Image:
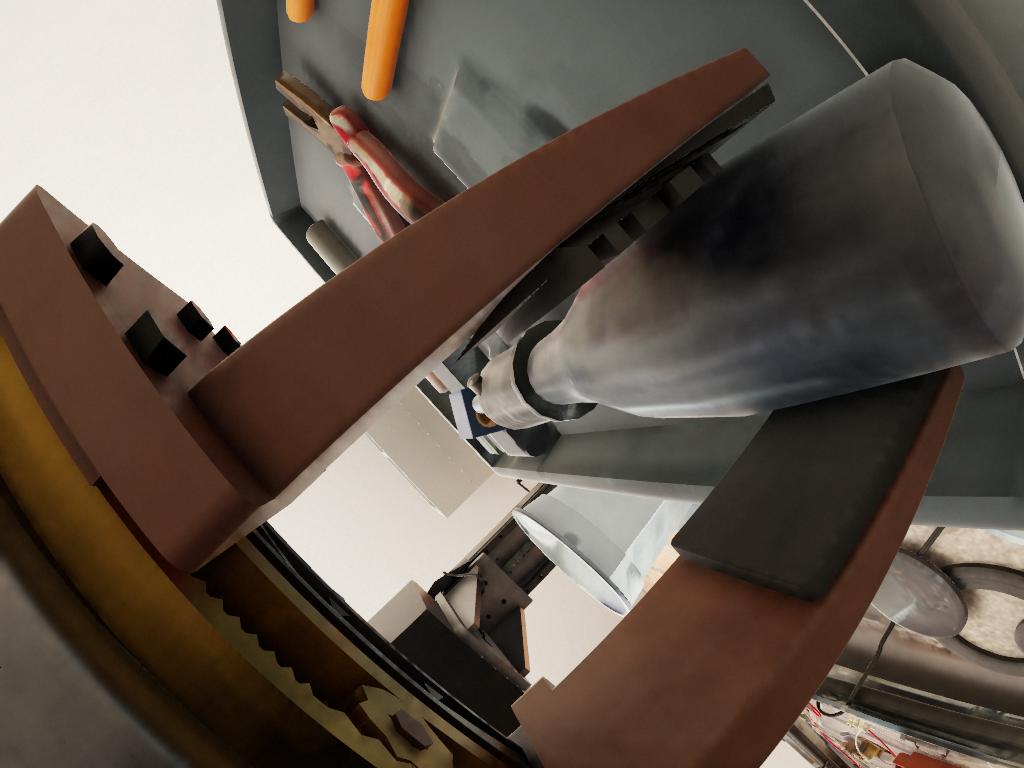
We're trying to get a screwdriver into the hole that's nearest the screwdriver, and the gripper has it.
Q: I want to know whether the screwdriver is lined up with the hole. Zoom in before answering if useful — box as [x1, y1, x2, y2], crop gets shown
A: [420, 360, 520, 460]
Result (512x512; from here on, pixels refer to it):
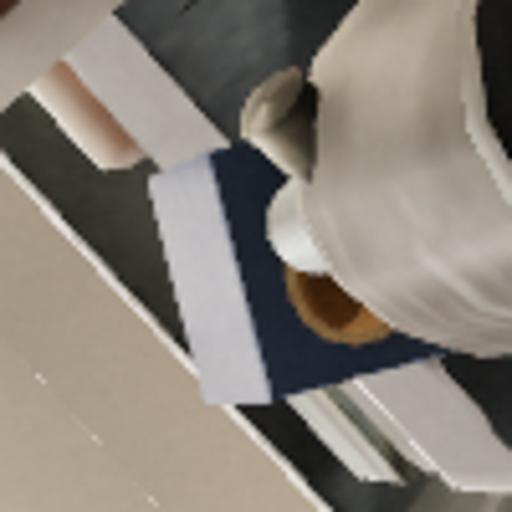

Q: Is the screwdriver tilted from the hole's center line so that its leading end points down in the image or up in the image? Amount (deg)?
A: down, 1°

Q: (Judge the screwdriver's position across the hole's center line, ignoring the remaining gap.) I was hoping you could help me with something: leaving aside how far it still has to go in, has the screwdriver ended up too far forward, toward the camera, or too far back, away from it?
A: forward

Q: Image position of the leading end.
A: (314, 224)

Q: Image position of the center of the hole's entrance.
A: (352, 272)

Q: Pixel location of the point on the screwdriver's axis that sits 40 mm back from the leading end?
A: (477, 164)

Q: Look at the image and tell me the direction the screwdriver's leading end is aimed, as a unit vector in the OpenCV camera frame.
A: [-0.31, 0.13, 0.94]

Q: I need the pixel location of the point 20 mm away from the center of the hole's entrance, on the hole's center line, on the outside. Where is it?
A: (426, 256)

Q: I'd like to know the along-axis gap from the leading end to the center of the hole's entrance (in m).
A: 0.0043 m

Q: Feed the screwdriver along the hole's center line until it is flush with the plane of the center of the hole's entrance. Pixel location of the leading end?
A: (300, 228)
